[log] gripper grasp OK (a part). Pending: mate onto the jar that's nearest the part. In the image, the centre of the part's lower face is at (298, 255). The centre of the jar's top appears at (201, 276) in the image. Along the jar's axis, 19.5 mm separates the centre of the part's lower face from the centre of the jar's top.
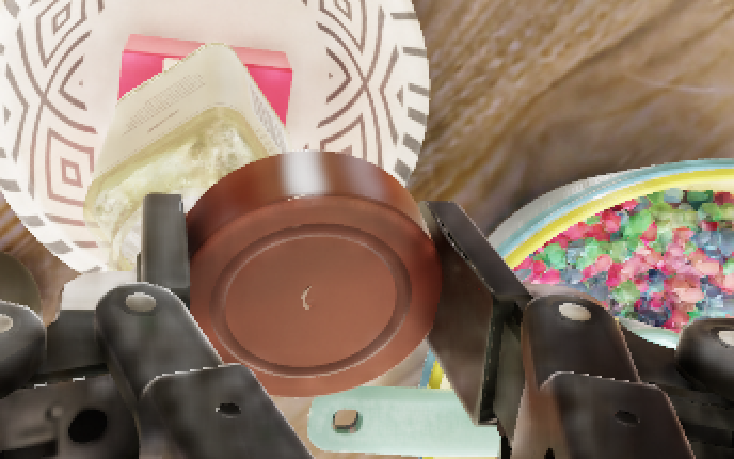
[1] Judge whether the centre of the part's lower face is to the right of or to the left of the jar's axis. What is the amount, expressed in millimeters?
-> 18.7 mm right

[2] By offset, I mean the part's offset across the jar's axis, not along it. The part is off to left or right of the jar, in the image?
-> Right

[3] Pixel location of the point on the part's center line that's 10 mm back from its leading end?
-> (307, 294)

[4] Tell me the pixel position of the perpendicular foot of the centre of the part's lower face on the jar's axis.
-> (200, 324)

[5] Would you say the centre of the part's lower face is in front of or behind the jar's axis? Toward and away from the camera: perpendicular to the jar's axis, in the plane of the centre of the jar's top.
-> In front

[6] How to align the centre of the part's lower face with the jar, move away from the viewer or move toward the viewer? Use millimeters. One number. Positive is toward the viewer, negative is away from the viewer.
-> -12.0

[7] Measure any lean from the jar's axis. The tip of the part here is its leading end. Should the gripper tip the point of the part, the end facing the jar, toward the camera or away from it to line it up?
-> Away from it

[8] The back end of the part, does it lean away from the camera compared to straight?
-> Yes

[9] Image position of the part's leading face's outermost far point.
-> (303, 347)

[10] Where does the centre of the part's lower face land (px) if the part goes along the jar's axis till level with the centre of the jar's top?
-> (289, 212)
